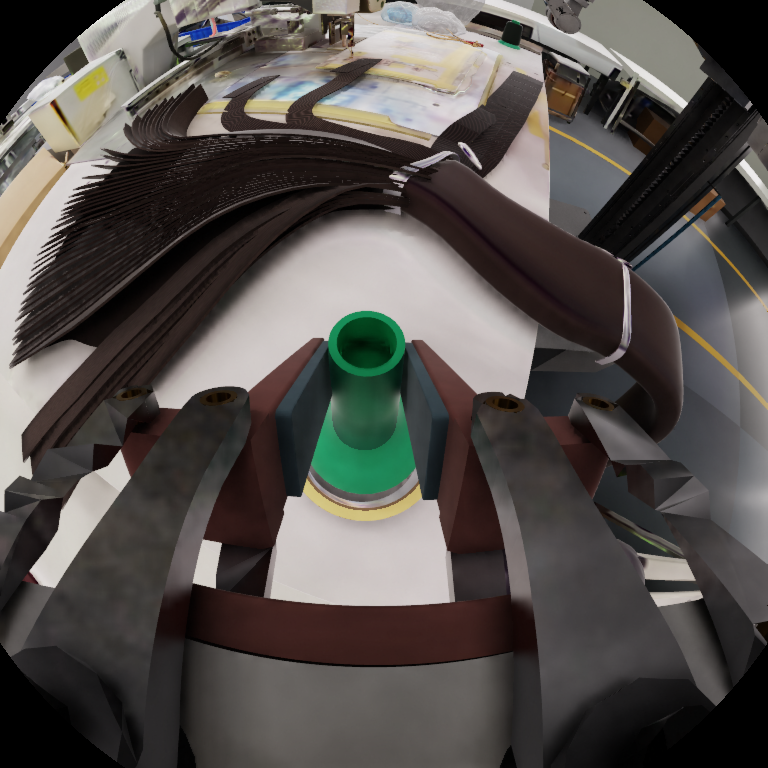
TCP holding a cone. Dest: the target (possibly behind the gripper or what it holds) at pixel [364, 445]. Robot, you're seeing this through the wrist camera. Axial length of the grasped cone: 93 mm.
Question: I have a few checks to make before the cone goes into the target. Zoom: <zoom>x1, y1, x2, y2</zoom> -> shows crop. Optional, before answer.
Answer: <zoom>260, 300, 520, 560</zoom>
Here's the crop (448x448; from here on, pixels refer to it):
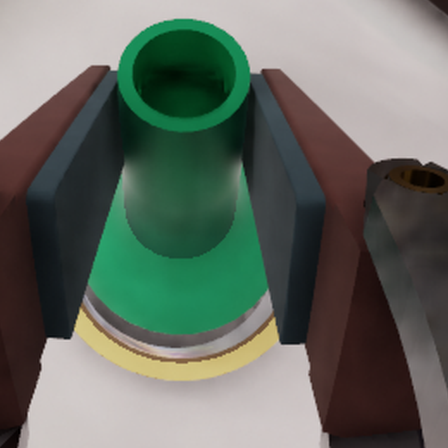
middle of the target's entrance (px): [180, 250]
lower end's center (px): [179, 228]
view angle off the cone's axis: 15°
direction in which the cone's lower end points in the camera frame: [-0.07, 0.41, 0.91]
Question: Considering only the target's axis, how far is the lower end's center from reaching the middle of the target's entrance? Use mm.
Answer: Hard to tell when looking along the axis: about 11 to 31 mm. A side view would help.
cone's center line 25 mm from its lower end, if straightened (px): [180, 220]
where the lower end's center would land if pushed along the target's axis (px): [179, 232]
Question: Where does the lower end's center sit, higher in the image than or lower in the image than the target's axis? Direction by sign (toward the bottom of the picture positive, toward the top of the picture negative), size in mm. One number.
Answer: -7
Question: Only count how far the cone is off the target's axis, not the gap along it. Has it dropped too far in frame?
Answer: No
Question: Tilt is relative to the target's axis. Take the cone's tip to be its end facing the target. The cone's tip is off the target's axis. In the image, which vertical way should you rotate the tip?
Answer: Up
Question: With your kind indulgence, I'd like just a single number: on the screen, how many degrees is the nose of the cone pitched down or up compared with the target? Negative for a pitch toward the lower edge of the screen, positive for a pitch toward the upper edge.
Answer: -10°
